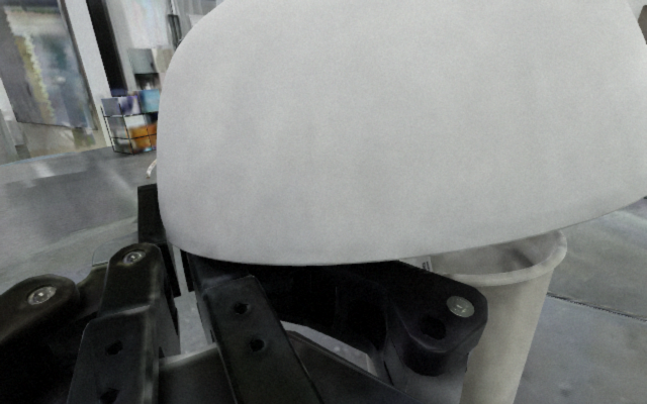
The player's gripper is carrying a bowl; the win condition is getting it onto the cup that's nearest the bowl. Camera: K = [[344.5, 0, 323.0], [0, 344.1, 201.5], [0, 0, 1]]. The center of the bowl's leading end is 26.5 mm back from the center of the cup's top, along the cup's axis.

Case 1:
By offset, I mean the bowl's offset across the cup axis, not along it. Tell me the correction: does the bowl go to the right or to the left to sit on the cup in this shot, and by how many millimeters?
To the right, 28 millimeters
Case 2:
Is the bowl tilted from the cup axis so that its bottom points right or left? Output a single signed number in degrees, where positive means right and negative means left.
+8
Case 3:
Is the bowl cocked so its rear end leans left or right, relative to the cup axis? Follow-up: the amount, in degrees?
8° left
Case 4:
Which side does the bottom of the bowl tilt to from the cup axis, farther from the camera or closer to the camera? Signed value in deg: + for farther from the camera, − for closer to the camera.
-4
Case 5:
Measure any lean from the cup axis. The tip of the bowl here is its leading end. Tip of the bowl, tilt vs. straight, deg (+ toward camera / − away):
4°
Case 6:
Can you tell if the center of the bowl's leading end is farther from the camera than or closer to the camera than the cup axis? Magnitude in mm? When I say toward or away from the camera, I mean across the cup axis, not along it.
11 mm closer
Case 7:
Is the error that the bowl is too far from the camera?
No
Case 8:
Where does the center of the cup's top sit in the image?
(445, 222)
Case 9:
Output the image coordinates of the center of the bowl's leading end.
(381, 172)
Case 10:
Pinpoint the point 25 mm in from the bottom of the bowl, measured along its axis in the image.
(373, 111)
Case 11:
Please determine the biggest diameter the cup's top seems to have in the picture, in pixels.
221
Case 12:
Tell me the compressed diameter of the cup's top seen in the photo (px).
87
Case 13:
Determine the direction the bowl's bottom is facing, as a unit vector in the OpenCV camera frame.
[0.18, 0.95, 0.25]
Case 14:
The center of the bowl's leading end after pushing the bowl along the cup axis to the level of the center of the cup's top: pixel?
(382, 229)
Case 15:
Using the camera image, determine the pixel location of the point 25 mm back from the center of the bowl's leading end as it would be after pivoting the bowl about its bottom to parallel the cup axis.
(381, 111)
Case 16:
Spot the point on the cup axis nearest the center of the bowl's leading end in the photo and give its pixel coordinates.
(449, 165)
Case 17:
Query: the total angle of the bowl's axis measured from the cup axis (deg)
9
